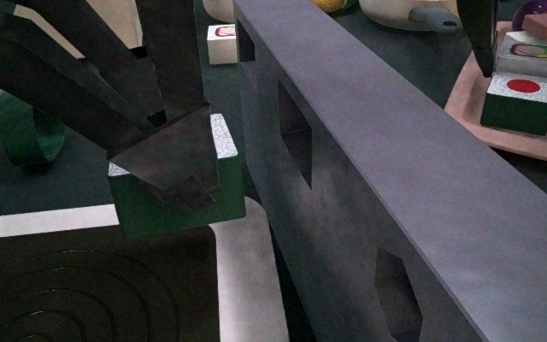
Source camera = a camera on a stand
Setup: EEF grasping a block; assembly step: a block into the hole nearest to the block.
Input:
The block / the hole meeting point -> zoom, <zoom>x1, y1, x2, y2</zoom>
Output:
<zoom>70, 22, 390, 342</zoom>
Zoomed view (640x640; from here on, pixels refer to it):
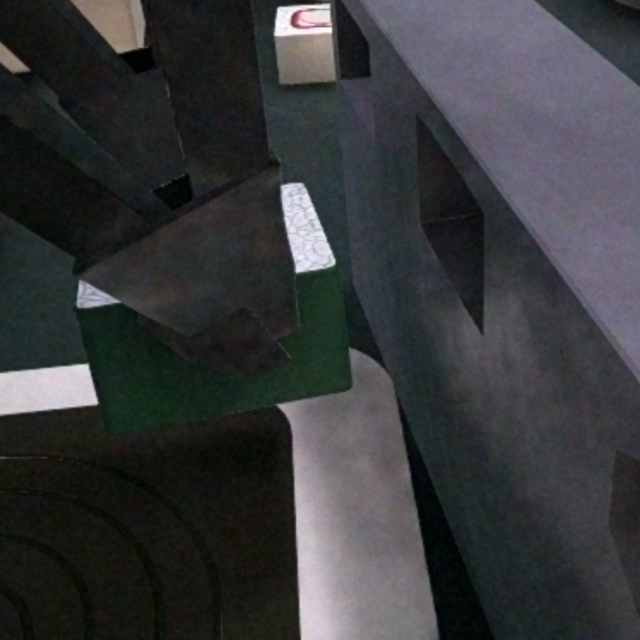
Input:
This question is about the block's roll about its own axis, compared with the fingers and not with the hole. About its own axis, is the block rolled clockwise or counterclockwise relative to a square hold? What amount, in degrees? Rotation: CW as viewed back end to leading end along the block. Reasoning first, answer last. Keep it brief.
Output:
Across its leading end, its midline runs from (321, 219) to (335, 334)
Square in the fingers, that would run from (322, 221) to (334, 332)
So it's rolled about 5° counterclockwise
=> 5° counterclockwise
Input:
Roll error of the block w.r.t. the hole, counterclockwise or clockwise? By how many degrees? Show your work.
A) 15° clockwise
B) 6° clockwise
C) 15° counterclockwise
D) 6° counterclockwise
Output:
Across its leading end, its midline runs from (321, 219) to (335, 334)
Matched to the hole, that would run from (322, 222) to (334, 331)
So it's rolled about 6° counterclockwise
=> D
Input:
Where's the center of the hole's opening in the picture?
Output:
(447, 218)
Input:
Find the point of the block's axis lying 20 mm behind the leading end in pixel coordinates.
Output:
(203, 299)
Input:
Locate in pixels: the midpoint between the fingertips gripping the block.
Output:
(249, 265)
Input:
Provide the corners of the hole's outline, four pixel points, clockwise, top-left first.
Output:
(415, 109), (483, 209), (483, 340), (420, 226)
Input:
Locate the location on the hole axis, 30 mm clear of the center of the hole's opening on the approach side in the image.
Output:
(264, 248)
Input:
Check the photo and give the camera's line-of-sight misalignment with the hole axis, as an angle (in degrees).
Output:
76
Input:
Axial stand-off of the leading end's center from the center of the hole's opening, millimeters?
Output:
20.5 mm
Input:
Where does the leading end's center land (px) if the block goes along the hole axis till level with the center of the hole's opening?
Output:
(450, 257)
